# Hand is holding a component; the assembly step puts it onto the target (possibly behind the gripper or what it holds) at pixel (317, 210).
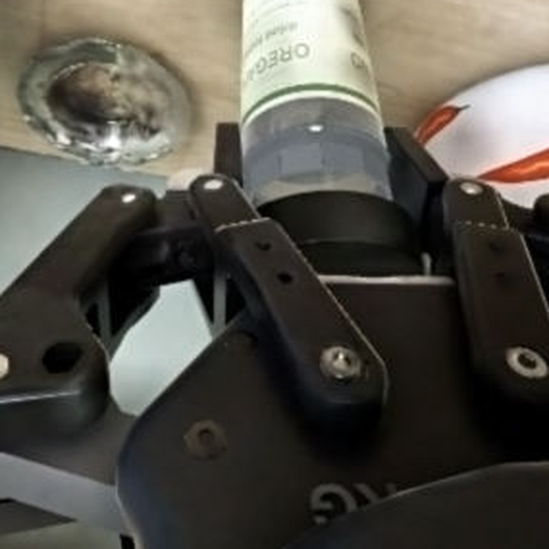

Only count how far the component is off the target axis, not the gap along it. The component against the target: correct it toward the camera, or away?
away
